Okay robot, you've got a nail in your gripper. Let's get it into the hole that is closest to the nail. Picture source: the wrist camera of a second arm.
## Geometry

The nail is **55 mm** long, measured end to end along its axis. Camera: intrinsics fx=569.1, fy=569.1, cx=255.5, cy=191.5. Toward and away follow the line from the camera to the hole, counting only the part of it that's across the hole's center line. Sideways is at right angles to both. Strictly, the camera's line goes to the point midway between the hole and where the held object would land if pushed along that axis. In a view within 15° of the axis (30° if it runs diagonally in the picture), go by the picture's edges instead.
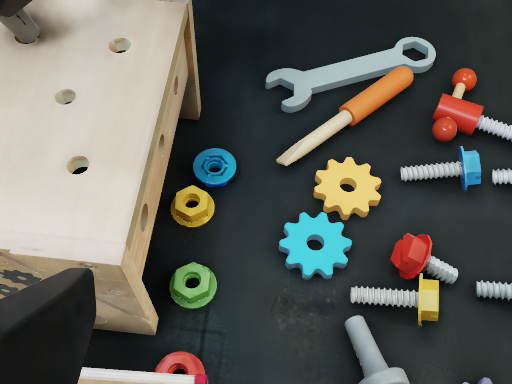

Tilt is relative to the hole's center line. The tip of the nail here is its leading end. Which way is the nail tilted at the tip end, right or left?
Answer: Right

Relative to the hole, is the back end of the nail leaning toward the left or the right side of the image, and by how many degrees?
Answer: Toward the left side, 14 degrees

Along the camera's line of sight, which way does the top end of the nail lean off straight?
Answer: Toward the camera

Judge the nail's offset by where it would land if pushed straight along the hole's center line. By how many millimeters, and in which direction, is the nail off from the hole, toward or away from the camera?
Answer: 4.1 mm toward the camera
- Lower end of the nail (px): (29, 33)
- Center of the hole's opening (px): (27, 35)
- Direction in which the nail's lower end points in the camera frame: [0.08, 0.22, 0.97]
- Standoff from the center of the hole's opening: 4.5 mm
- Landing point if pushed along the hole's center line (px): (31, 38)
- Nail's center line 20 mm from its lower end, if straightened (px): (18, 8)
